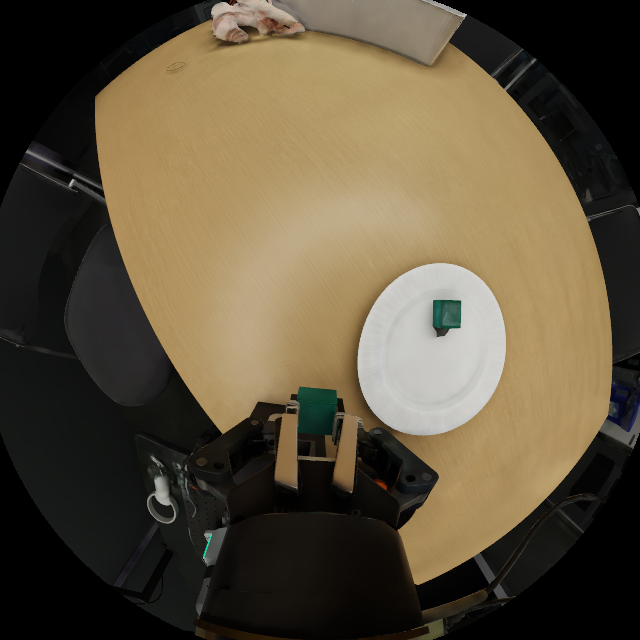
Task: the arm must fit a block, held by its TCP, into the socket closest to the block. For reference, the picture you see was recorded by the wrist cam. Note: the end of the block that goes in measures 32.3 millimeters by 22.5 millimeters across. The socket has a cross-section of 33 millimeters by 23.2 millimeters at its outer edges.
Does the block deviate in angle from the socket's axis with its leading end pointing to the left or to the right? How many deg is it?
right, 1°
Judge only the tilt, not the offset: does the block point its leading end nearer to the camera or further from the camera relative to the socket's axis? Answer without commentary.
further
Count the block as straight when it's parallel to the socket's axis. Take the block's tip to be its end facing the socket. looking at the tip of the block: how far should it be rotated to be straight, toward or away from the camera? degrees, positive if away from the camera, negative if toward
-10°
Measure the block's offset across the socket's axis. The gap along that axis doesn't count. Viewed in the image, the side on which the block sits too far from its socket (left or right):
Right
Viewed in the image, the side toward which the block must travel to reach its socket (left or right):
Left
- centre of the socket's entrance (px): [292, 447]
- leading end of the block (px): [314, 426]
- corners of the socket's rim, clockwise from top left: [276, 438], [310, 442], [310, 456], [272, 452]
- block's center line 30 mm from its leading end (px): [316, 398]
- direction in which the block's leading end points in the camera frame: [-0.09, 0.97, 0.24]
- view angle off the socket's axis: 54°
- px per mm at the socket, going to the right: 1.1
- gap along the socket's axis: 24.0 mm
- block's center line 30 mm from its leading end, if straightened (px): [317, 396]
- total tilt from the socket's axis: 10°
